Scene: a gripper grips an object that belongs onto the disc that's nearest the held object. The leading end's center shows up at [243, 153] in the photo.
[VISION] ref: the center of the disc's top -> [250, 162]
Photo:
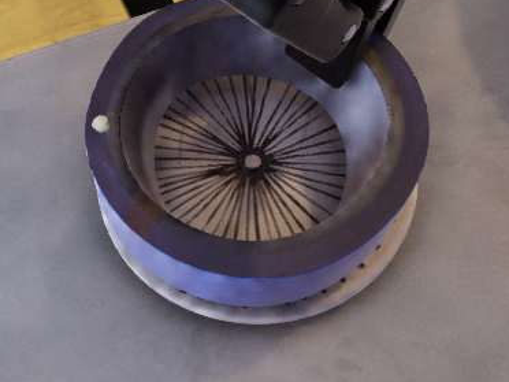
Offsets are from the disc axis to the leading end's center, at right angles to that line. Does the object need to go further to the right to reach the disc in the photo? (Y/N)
Y

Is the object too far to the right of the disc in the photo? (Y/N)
N

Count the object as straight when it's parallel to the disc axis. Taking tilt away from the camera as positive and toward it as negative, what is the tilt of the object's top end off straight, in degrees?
-2°

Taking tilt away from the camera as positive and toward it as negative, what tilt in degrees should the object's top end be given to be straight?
+2°

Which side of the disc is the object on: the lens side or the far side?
the lens side

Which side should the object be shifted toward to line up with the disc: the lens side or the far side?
the far side

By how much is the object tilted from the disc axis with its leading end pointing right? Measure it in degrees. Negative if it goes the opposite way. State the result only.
-1

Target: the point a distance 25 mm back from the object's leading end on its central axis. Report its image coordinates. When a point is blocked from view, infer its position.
[244, 112]

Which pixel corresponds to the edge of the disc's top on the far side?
[251, 39]

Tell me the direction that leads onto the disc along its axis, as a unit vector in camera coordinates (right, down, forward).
[0.14, 0.48, 0.86]

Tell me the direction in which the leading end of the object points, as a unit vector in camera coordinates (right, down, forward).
[0.13, 0.45, 0.88]

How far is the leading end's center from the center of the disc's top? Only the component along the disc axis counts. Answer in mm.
8 mm

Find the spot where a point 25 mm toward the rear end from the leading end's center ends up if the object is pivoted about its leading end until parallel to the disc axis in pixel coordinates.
[243, 109]

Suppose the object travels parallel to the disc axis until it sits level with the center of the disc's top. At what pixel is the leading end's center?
[243, 166]
